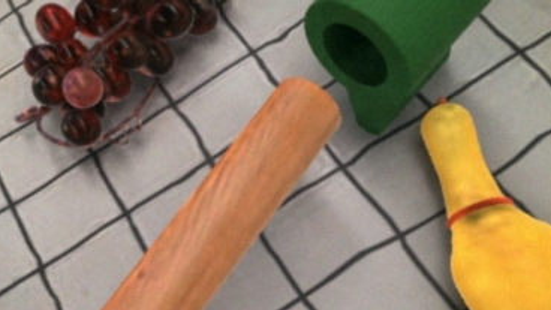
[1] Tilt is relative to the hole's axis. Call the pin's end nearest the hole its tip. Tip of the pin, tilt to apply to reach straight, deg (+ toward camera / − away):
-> 8°
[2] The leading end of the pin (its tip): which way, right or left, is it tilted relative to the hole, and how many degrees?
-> Left, 5°
